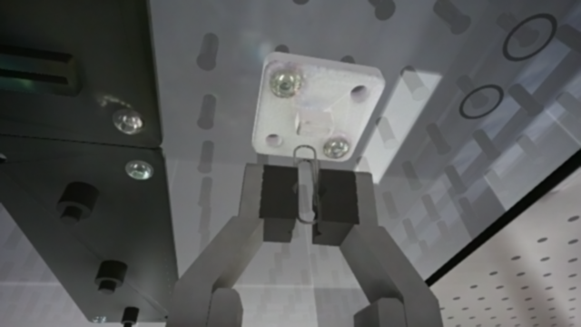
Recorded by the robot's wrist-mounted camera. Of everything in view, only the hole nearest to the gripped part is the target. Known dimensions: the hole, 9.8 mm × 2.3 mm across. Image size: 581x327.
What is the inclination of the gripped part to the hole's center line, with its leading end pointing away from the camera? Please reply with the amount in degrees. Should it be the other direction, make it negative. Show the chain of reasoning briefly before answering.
If it were straight, the gripped part would be seen about 44° from end-on
It's seen about 36° from end-on
Its rear end leans 44 - 36 = 8° toward the camera, so its leading end points away from the camera
=> 8
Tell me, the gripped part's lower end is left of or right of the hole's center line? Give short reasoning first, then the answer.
Leading end at [304, 145], hole at [315, 129]
Gap along the axis ≈ 2.7 mm
Pushed straight in, it lands at [303, 140]
Its miss has a component of 13.2 px left
Scale that way ≈ 2.91 px/mm
Offset = 13.2 / 2.91 = 4.5 mm
=> Left
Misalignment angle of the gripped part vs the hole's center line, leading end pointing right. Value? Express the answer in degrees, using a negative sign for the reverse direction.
4
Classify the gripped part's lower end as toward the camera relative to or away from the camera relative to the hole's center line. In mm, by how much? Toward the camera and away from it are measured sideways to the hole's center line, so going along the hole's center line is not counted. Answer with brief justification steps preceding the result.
Leading end at [304, 145], hole at [315, 129]
Gap along the axis ≈ 2.7 mm
Pushed straight in, it lands at [303, 140]
Its miss has a component of 8.2 px away from the camera
Scale that way ≈ 2.16 px/mm
Offset = 8.2 / 2.16 = 3.8 mm
=> Away, 3.8 mm
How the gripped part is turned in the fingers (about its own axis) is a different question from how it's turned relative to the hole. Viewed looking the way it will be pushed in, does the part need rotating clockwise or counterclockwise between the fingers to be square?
clockwise
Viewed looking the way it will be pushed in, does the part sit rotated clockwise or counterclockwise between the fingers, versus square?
counterclockwise
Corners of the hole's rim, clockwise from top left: [302, 125], [330, 128], [328, 133], [300, 130]
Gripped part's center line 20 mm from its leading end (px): [305, 185]
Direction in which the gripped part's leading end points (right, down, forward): [0.02, -0.64, 0.77]
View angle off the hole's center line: 41°
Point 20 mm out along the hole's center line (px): [323, 173]
